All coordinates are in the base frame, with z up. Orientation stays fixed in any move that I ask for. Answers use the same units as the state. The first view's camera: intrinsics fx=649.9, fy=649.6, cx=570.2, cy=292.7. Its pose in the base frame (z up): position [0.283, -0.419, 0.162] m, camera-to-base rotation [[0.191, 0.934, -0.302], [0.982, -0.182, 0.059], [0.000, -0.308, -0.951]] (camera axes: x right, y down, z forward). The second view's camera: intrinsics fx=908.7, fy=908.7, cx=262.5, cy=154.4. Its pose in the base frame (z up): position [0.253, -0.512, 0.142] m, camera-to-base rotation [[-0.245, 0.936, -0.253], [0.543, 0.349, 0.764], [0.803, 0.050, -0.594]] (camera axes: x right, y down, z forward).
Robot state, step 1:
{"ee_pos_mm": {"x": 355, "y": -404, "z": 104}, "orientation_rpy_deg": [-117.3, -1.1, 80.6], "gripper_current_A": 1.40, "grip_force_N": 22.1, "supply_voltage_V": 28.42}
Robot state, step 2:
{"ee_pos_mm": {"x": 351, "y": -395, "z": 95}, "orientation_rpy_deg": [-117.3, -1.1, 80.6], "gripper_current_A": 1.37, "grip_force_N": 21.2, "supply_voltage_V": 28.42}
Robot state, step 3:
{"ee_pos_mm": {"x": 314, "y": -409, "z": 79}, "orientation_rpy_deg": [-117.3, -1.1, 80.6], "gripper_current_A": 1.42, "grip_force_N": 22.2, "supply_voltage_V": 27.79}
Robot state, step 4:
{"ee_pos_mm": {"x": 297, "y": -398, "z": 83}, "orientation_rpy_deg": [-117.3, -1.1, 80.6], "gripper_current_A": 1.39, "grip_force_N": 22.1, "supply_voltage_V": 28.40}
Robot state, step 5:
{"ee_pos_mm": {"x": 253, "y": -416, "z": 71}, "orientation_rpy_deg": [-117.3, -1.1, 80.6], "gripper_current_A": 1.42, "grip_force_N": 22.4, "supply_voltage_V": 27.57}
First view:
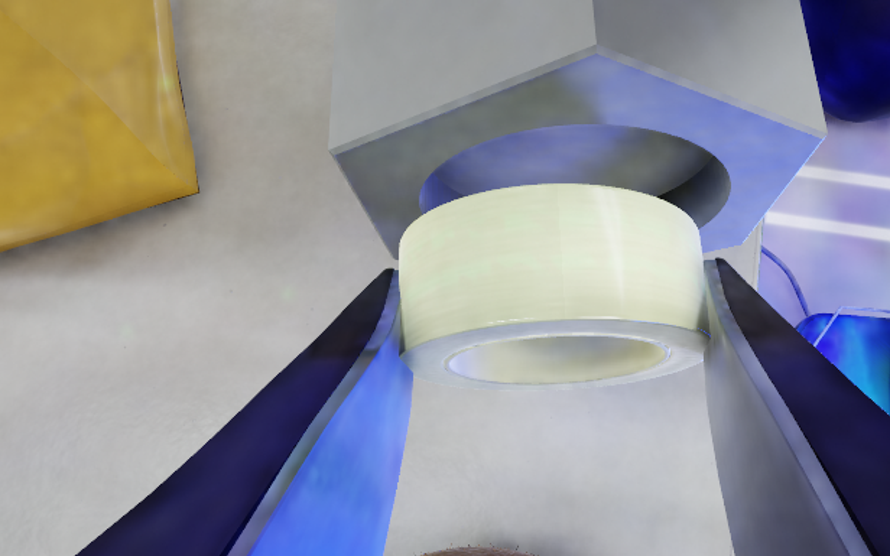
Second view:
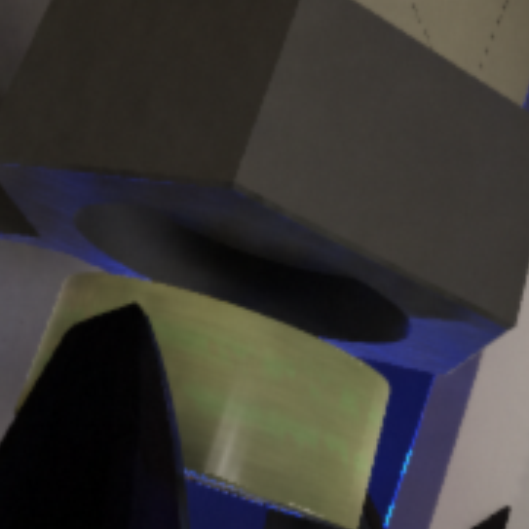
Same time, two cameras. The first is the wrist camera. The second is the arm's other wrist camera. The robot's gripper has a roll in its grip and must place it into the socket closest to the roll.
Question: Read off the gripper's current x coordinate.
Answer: 253 mm

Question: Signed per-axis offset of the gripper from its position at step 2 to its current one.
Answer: {"x": -98, "y": -21, "z": -24}

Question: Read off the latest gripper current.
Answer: 1.42 A

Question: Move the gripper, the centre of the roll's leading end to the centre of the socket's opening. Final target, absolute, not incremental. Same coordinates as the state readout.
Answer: {"x": 244, "y": -410, "z": 66}
